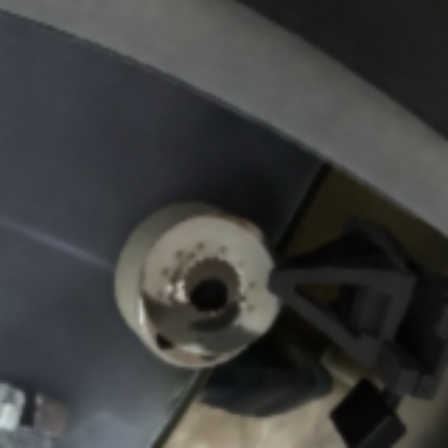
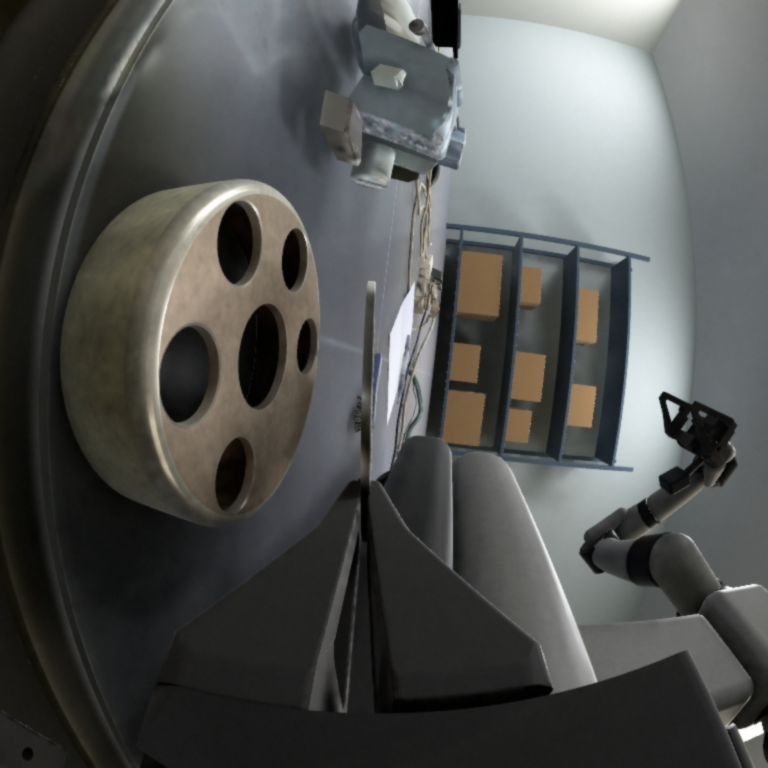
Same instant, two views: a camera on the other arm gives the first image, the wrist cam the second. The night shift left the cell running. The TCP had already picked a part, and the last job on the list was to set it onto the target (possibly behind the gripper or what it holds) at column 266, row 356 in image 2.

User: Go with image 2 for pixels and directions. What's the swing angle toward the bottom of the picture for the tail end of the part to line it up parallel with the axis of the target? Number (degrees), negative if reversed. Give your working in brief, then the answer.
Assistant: Leading end at x=365, y=411
10 mm back along its center line: x=393, y=412
If it were straight, that would be at x=392, y=415
The difference has a component of 2.8 px toward the top of the picture
At about 2.81 px/mm, that's 2.8 / 2.81 = 1.0 mm
Its tail end leans asin(1.0 / 10) = 6° that way, so its leading end points toward the bottom of the picture
Final answer: 6

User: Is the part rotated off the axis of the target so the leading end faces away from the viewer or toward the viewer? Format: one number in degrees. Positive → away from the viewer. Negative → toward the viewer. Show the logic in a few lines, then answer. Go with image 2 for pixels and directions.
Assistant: If it were straight, the part would be seen about 79° from end-on
It's seen about 89° from end-on
Its tail end leans 89 - 79 = 10° away from the viewer, so its leading end points toward the viewer
Final answer: -10

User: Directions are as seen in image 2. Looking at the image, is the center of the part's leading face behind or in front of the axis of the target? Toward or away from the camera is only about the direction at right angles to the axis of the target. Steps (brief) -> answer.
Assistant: Image 2: leading end at x=365, y=411, target at x=266, y=356
Image 1: leading end at x=213, y=285, target at x=210, y=300
Let g be the gap along the axis, d the offset away from image 2's camera, and s the offset downward in image 2
s ≈ 13.7 mm
In image 2 it looks 36.6 mm out along the axis: 0.9 g + 0.44 d - 0.03 s = 36.6
In image 1 it looks -4.2 mm out along the axis: 0.7 g - 0.7 d - 0.12 s = -4.2
Solving: g = 26.4 mm, d = 30.1 mm
Final answer: Behind

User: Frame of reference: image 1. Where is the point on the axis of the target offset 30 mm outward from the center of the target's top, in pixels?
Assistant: x=237, y=327

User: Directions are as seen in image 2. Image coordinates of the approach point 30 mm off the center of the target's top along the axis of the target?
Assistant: x=363, y=367

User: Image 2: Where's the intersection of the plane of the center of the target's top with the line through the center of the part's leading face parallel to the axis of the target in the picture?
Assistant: x=296, y=402

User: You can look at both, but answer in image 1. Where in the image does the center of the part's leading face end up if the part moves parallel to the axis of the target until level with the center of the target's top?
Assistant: x=188, y=262

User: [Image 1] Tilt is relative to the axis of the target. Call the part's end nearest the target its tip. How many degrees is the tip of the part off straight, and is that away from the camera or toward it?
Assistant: 9°, away from the camera

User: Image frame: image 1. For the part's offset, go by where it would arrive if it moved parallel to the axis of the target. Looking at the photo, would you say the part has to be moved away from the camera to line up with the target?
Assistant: Yes
